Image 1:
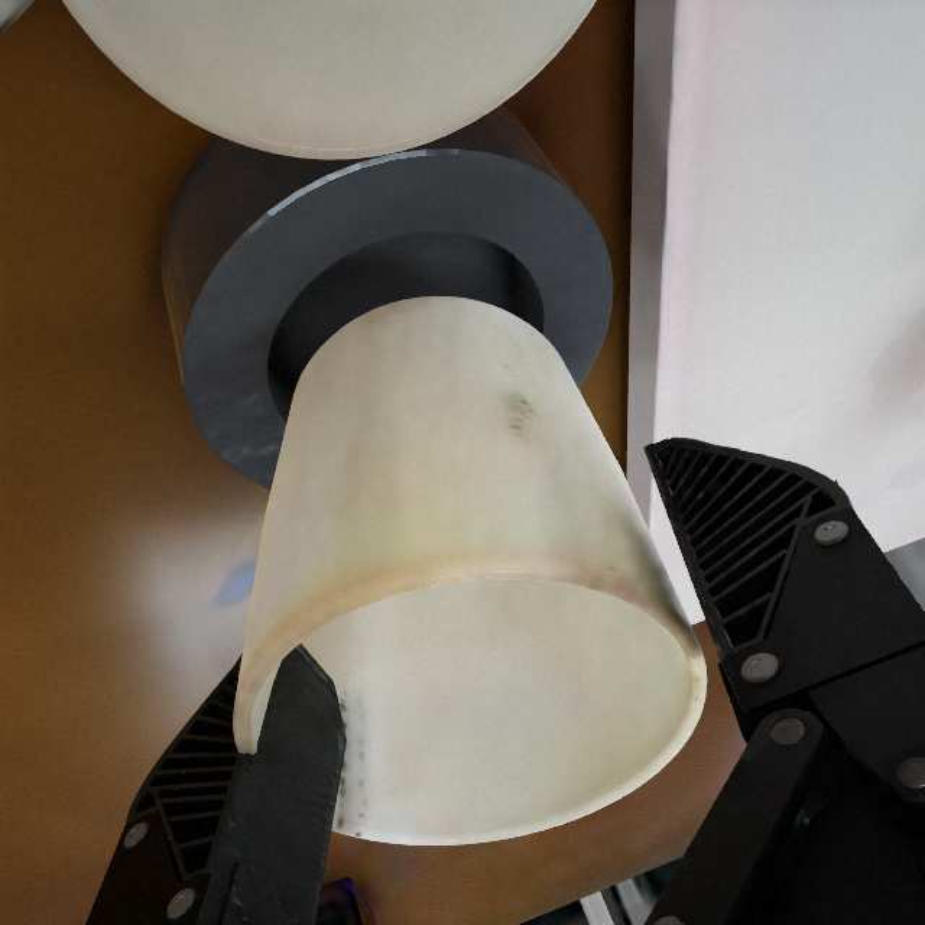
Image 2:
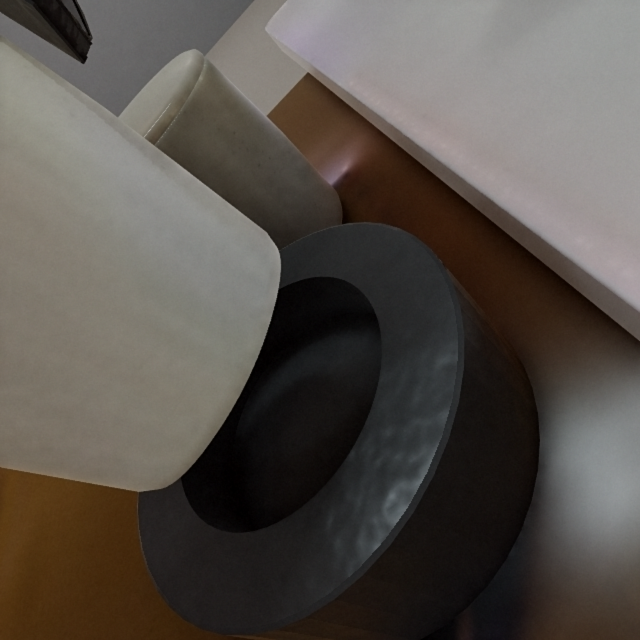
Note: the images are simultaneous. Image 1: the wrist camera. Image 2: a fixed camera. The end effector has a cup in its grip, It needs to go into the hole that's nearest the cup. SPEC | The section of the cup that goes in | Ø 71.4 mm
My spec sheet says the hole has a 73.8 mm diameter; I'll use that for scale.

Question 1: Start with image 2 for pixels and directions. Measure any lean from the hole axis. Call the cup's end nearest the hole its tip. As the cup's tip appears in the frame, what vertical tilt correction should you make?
Tip tilted down
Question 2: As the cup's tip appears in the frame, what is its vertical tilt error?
Tip tilted up
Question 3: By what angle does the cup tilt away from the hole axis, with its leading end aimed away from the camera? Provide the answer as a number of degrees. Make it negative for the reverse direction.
-13
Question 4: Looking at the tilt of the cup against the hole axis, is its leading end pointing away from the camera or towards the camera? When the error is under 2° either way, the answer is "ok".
towards
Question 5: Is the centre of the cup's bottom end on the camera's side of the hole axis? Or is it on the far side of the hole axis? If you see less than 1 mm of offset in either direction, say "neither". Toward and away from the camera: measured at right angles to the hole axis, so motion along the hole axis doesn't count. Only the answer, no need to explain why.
neither
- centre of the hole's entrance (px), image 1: (410,355)
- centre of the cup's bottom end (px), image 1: (432,408)
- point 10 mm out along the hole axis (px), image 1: (422,381)
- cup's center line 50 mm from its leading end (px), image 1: (452,557)
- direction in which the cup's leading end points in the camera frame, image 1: [-0.10, -0.65, 0.75]
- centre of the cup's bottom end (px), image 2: (212,358)
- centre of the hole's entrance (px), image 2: (268,389)
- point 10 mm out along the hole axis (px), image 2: (242,374)
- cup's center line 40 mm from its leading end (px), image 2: (47,284)
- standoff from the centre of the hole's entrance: 0.020 m
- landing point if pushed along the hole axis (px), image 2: (267,391)
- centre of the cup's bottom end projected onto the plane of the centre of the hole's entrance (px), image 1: (409,357)
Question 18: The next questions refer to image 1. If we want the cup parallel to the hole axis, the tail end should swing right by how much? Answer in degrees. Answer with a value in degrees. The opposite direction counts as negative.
10
